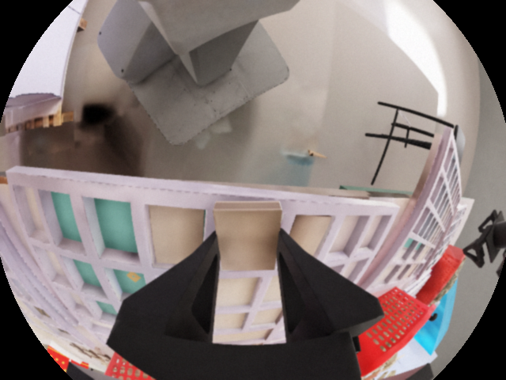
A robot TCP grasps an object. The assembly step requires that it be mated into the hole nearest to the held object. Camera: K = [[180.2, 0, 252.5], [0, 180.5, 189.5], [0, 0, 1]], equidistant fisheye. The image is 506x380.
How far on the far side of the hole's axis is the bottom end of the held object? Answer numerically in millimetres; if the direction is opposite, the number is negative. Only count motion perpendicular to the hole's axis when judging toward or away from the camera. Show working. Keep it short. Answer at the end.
Leading end at [248, 234], hole at [249, 245]
Gap along the axis ≈ 6.9 mm
Pushed straight in, it lands at [245, 229]
Its miss has a component of 17.0 px closer to the camera
Scale that way ≈ 1.06 px/mm
Offset = 17.0 / 1.06 = 16.0 mm
=> -16.0
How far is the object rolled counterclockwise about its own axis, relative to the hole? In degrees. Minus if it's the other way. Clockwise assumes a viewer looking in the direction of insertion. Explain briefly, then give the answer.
Across its leading end, its midline runs from [219, 234] to [276, 234]
Matched to the hole, that would run from [219, 230] to [275, 238]
So it's rolled about 12° counterclockwise
=> +12
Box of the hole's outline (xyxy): [219, 210, 284, 271]
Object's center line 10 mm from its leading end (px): [247, 245]
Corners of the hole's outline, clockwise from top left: [228, 210], [284, 214], [266, 270], [219, 271]
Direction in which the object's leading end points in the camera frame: [-0.02, -0.46, 0.89]
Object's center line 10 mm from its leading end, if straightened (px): [251, 244]
